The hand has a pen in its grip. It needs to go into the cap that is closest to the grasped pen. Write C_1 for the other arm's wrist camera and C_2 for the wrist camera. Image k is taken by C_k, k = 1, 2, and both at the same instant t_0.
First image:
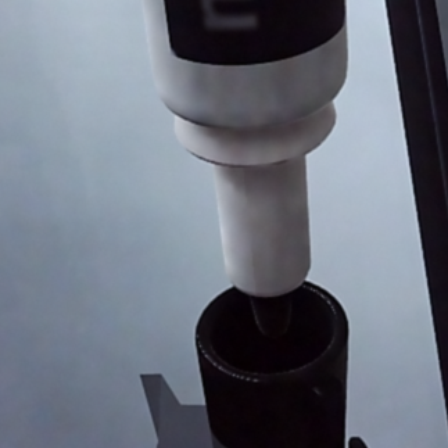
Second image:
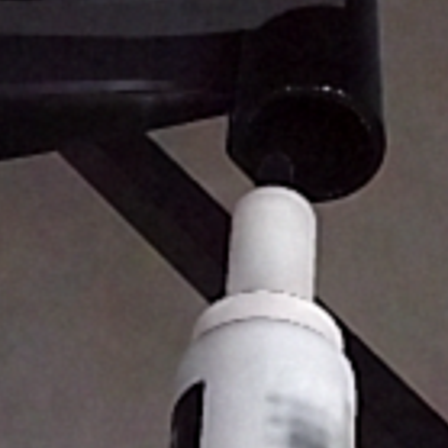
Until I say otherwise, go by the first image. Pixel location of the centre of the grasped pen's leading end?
x=274, y=334
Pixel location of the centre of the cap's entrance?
x=271, y=325
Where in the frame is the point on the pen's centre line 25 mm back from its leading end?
x=253, y=96
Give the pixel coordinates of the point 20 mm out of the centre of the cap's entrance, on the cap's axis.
x=261, y=145
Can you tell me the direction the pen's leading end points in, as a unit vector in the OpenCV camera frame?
[0.03, 0.86, 0.51]
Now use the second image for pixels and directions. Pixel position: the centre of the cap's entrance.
x=308, y=147
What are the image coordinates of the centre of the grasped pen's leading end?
x=276, y=157
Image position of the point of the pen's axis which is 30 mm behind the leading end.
x=264, y=409
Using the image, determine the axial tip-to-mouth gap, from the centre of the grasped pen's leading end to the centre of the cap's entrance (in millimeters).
1.6 mm
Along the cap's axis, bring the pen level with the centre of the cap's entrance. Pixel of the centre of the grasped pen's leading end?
x=277, y=144
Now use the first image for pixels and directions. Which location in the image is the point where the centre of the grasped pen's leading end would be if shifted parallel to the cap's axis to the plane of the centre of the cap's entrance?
x=275, y=347
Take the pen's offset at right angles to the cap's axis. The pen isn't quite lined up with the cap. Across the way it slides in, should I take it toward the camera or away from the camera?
away
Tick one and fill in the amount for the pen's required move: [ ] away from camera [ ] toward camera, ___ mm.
Away from camera, 2.9 mm
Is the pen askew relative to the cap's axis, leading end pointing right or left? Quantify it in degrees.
right, 1°
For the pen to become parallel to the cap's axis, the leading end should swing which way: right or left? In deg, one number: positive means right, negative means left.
-1
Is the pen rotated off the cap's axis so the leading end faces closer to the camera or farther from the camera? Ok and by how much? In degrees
0°
